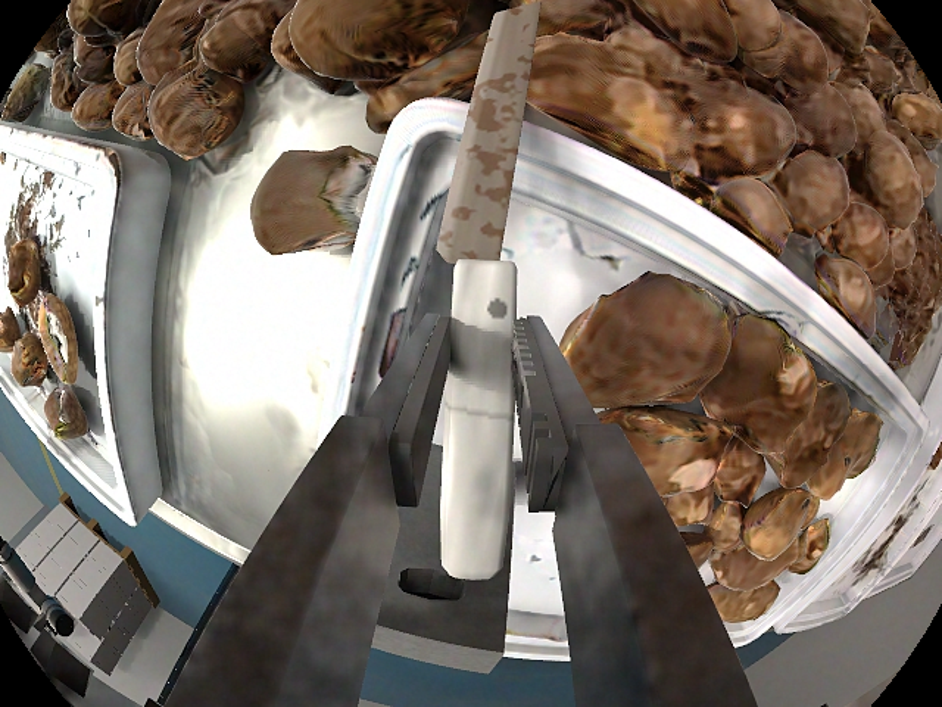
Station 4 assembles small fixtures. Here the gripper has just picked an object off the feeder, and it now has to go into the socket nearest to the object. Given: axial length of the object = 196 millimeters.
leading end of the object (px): (471, 576)
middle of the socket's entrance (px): (432, 584)
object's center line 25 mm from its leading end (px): (475, 513)
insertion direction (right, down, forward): [-0.20, 0.91, 0.36]
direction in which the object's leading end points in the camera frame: [-0.05, 0.99, 0.10]
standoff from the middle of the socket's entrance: 9 mm
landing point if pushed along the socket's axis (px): (466, 588)
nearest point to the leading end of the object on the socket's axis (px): (435, 571)
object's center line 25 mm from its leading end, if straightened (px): (488, 529)

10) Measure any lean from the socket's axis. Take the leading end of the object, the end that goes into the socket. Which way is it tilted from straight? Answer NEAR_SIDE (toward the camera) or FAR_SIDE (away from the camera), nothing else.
NEAR_SIDE

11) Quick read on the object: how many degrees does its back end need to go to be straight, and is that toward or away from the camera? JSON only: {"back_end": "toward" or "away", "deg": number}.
{"back_end": "toward", "deg": 13.9}

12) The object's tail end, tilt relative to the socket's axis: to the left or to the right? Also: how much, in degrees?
11.3 deg left

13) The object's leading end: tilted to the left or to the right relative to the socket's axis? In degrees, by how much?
11.3 deg right
